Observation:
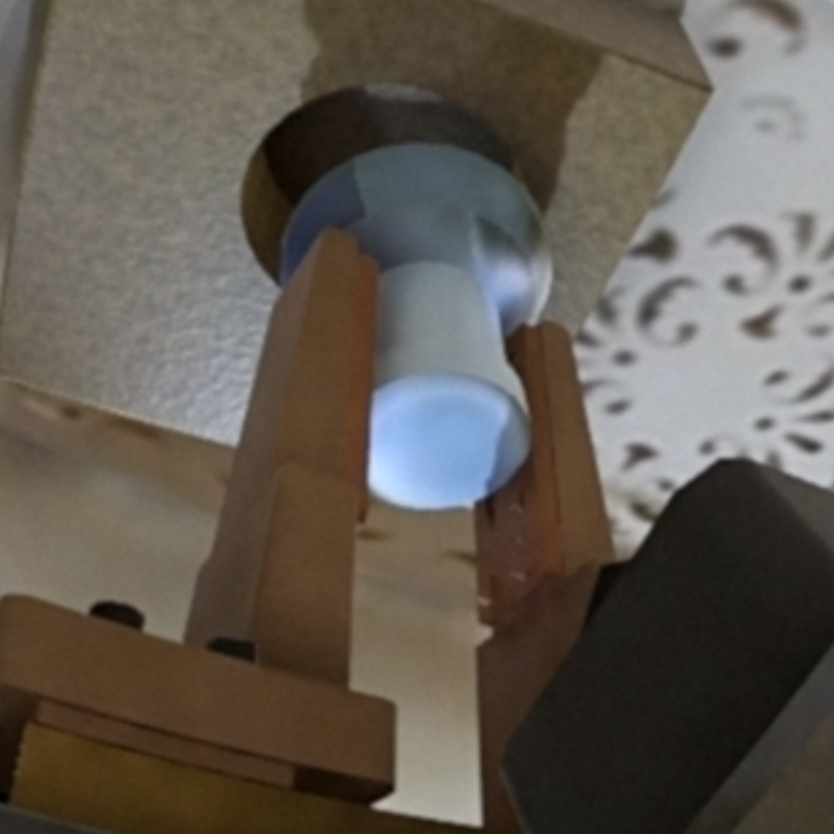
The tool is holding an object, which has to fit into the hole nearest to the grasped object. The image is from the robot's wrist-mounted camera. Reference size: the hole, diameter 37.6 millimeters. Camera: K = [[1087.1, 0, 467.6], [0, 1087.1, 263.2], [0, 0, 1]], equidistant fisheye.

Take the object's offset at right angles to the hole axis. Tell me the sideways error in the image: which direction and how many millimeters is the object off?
Right, 4 mm
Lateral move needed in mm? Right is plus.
-4 mm
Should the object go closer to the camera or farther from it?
Closer
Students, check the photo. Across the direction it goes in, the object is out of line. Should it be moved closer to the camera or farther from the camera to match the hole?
Closer
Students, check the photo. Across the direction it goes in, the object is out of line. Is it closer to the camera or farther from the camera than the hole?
Farther
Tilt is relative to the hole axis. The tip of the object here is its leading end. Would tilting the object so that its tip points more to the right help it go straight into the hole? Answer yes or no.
yes
